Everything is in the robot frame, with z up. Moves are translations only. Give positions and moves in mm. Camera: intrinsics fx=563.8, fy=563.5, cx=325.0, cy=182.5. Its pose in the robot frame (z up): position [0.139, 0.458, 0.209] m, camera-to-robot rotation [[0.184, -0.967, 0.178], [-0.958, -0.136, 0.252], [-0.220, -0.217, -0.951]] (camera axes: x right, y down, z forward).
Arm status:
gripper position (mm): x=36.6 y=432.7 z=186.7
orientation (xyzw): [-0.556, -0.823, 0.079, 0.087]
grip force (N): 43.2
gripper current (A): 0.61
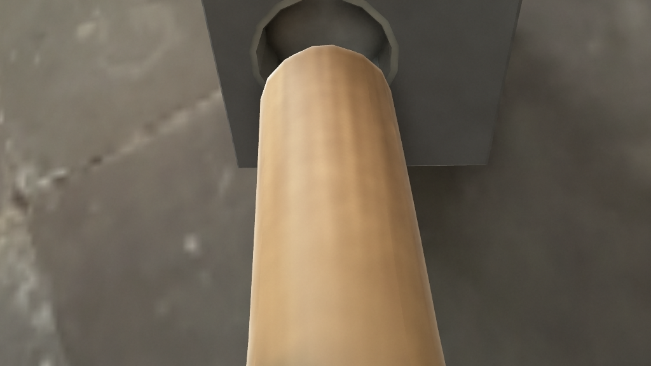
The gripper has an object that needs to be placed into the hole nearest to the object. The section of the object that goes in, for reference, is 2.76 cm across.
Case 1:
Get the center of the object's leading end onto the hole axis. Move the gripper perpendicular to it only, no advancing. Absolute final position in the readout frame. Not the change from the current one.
x=36.4 y=433.2 z=186.7
